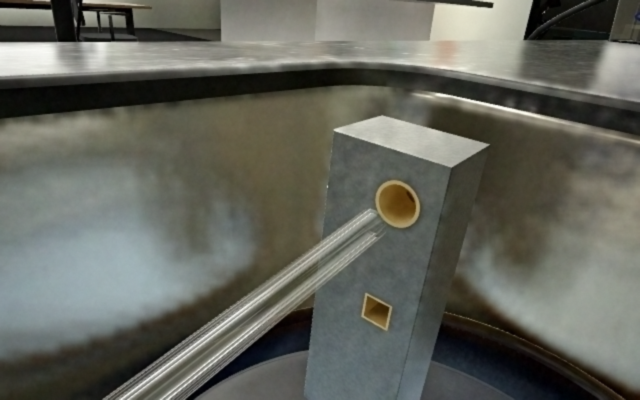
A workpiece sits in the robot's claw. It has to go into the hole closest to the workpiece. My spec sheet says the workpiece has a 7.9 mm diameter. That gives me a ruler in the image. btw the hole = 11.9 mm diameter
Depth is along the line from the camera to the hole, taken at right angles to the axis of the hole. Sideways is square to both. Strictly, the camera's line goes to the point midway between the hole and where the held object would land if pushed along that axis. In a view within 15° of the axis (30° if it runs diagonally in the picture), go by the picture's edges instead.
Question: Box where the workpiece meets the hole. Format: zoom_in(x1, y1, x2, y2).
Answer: zoom_in(270, 160, 440, 330)
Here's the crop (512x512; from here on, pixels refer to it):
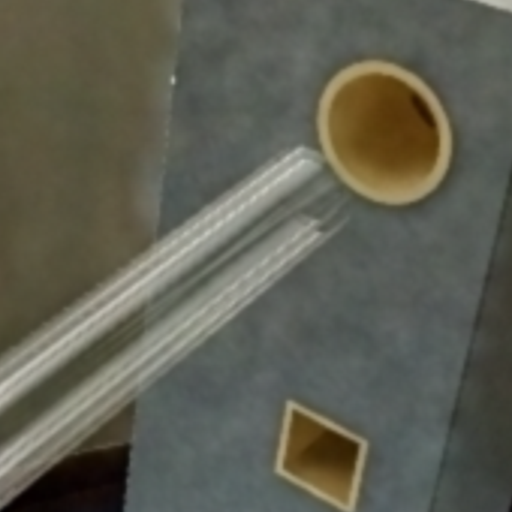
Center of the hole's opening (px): [382, 133]
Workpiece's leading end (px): [312, 188]

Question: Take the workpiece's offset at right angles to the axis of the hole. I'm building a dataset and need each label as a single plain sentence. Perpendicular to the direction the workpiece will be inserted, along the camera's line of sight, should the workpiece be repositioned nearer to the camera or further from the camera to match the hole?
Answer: It should be repositioned further from the camera.

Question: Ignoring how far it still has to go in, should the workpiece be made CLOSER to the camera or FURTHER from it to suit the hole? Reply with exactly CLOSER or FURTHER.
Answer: FURTHER
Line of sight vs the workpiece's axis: 46°

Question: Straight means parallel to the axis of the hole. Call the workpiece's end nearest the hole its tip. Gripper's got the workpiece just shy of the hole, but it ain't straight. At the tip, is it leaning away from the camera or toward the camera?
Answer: Toward

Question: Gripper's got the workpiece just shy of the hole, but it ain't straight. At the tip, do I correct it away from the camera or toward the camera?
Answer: Away
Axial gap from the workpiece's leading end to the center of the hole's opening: 18 mm
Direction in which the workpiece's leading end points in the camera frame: [0.65, -0.40, 0.65]

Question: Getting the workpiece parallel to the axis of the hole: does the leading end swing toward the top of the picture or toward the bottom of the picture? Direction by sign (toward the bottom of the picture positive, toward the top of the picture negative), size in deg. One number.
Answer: +4

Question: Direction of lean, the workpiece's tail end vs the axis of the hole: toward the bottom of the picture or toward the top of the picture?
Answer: Down
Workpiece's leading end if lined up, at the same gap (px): [281, 194]
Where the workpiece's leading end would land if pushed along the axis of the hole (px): [411, 127]
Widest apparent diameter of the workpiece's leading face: 95 px
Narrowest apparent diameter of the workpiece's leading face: 66 px
